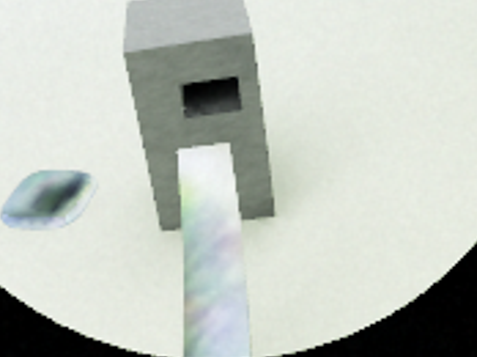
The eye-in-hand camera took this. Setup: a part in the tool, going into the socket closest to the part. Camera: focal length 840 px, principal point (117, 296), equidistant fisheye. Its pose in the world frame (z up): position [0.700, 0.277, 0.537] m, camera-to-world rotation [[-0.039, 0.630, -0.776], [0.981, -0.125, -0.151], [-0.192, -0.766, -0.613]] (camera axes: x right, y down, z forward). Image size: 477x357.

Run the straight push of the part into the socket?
Not yet. Tilt the part's back end 6° toward the viewer, pivoting on its leading end. Shift the part 4.1 mm to the right and 5.7 mm away from the viewer. Then push it straight in.
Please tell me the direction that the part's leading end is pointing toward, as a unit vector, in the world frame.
[-1.00, 0.00, 0.10]
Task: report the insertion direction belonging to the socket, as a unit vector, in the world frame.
[-1.00, 0.00, 0.00]
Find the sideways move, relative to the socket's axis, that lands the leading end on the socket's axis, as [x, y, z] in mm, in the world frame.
[0.0, 3.9, -5.9]
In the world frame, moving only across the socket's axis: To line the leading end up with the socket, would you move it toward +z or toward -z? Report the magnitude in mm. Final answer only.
-z, 5.9 mm
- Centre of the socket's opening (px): (211, 97)
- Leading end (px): (204, 157)
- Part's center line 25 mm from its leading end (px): (210, 210)
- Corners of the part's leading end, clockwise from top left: (177, 149), (228, 143), (231, 165), (181, 171)
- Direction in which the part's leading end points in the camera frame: [0.02, -0.70, 0.71]
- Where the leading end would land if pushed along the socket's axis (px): (197, 84)
